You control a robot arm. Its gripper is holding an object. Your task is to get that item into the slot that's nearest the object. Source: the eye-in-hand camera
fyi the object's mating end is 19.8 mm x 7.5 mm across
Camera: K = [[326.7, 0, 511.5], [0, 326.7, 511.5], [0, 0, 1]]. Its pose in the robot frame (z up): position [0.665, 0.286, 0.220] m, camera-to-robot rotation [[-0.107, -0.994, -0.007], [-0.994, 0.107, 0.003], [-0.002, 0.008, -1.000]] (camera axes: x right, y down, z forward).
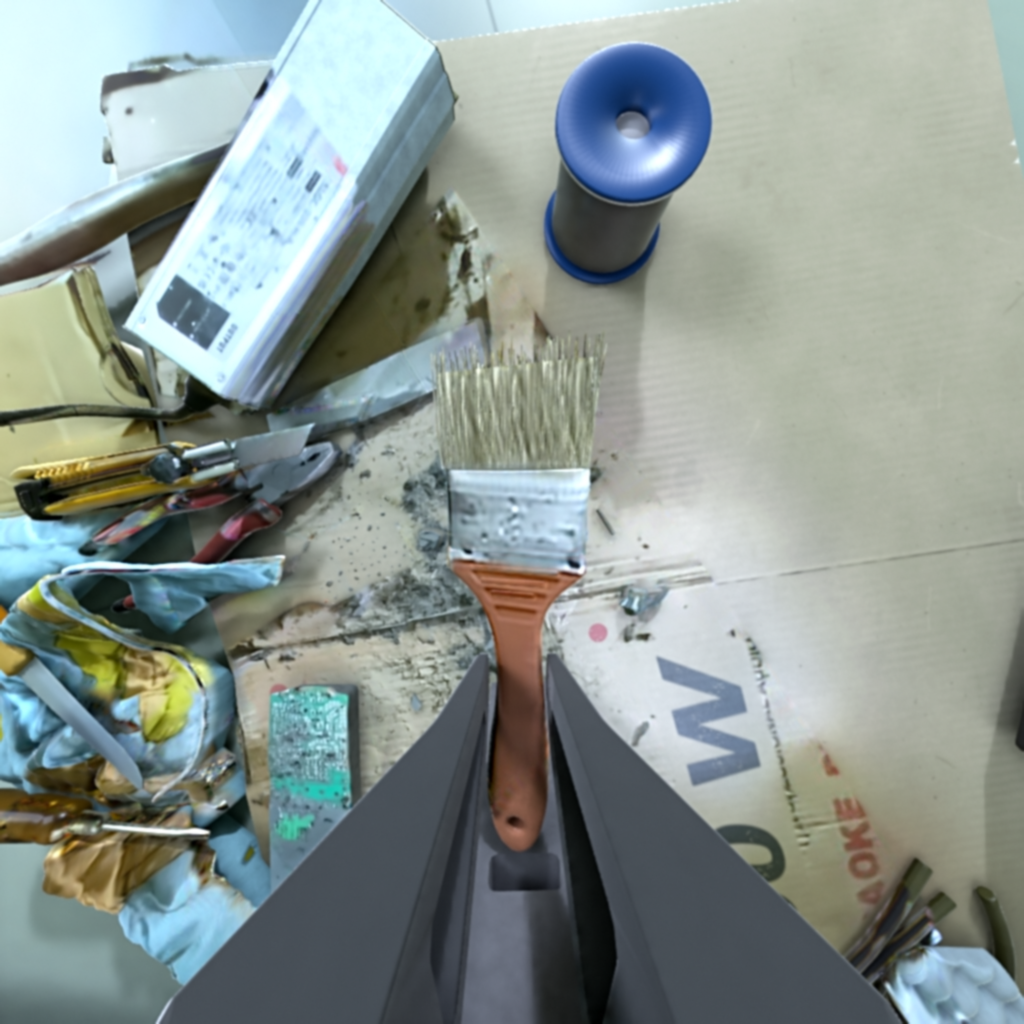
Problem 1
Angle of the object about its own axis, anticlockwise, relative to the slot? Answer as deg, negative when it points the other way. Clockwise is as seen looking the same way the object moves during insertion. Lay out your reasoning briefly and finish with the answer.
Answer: Across its leading end, its midline runs from (508, 838) to (528, 843)
Matched to the slot, that would run from (507, 841) to (528, 840)
So it's rolled about 13° clockwise
So: -13

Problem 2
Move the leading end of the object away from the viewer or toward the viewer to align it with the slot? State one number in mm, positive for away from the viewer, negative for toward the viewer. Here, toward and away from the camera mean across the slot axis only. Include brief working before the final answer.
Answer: Leading end at (518, 841), slot at (524, 871)
Gap along the axis ≈ 4.5 mm
Pushed straight in, it lands at (518, 854)
Its miss has a component of 17.0 px away from the viewer
Scale that way ≈ 3.29 px/mm
Offset = 17.0 / 3.29 = 5.2 mm
So: -5.2

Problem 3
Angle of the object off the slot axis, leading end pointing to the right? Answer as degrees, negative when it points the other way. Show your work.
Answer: Leading end at (518, 841)
50 mm back along its center line: (516, 710)
If it were straight, that would be at (515, 693)
The difference has a component of 1.4 px to the right
At about 3.1 px/mm, that's 1.4 / 3.1 = 0.5 mm
Its rear end leans asin(0.5 / 50) = 1° that way, so its leading end points to the left
So: -1

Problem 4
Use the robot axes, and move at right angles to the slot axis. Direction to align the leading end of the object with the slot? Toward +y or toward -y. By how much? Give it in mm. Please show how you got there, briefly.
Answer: Move to the right ≈ 2.0 mm, along [-0.09, -1.00, 0.01]
Move away from the viewer ≈ -5.2 mm, along [0.00, -0.01, -1.00]
y: 2.0 × -1.0 + -5.2 × -0.01 = -1.9 mm
So: -y, 1.9 mm

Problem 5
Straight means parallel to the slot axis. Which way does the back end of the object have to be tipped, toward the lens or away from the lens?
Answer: Away from the lens

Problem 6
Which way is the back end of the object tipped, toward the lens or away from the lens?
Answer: Toward the lens

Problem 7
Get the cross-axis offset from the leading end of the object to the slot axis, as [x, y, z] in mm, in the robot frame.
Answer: [-0.2, -1.9, 5.2]

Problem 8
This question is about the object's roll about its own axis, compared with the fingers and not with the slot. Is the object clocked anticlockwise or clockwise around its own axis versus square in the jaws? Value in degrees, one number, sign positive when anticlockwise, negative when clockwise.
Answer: -12

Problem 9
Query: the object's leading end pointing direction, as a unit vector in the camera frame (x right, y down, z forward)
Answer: [0.01, 0.98, 0.17]

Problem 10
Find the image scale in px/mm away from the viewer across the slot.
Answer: 3.5

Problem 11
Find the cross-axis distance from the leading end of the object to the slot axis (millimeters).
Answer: 5.5 mm
